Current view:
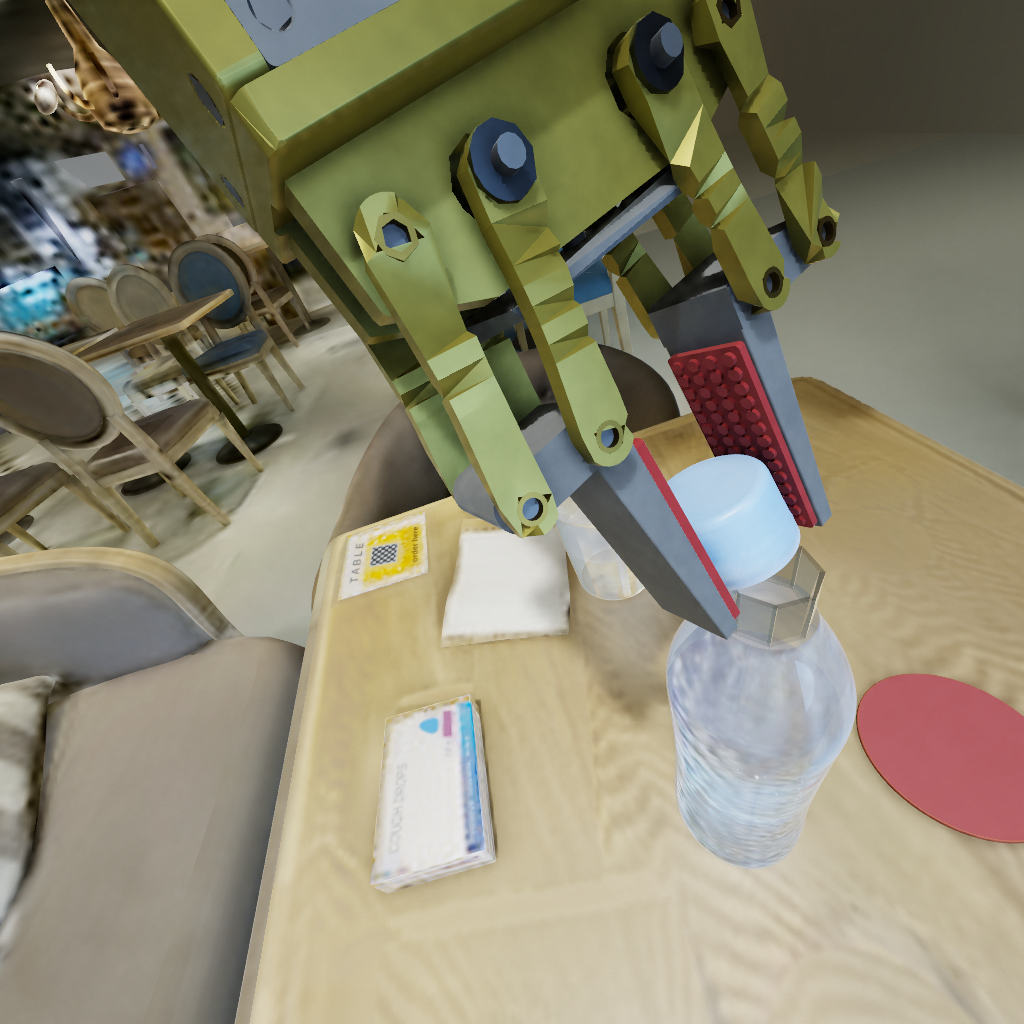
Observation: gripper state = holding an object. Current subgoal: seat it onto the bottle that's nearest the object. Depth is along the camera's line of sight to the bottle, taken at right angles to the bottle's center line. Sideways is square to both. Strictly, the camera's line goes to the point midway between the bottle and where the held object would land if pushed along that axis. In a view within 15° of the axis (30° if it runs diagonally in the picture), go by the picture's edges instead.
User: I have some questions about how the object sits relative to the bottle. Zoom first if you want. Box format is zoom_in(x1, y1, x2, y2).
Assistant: zoom_in(580, 410, 850, 680)
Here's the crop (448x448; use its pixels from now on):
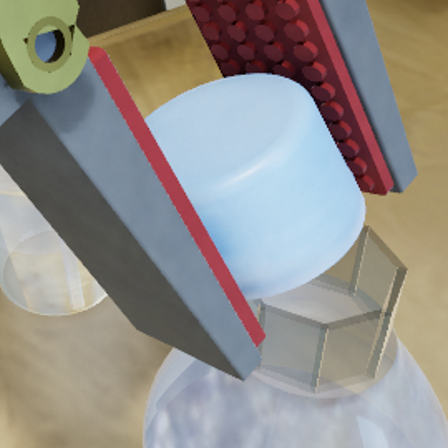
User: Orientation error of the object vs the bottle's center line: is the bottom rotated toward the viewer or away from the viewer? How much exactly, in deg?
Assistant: 3.0 degrees toward
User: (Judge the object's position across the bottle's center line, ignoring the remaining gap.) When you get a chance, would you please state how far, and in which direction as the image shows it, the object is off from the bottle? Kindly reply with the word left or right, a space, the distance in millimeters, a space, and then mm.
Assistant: left 9 mm
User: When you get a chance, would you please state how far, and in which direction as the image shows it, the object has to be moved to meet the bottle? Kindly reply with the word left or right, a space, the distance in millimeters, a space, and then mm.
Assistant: right 9 mm
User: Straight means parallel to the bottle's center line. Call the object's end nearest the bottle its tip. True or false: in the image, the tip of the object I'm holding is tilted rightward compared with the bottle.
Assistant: True
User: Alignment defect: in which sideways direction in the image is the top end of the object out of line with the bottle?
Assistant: Left
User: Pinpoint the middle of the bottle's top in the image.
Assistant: x=314, y=266
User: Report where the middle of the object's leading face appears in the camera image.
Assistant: x=259, y=232
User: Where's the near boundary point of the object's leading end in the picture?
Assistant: x=245, y=305
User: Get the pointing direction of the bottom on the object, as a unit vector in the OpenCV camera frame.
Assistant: [0.58, 0.74, 0.35]
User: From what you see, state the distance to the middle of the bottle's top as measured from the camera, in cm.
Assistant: 14.8 cm
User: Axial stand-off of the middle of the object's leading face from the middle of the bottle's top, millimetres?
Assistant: 9 mm
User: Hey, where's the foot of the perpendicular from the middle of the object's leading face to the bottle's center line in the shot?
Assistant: x=320, y=229
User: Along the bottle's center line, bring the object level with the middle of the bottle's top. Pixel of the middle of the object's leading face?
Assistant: x=256, y=268
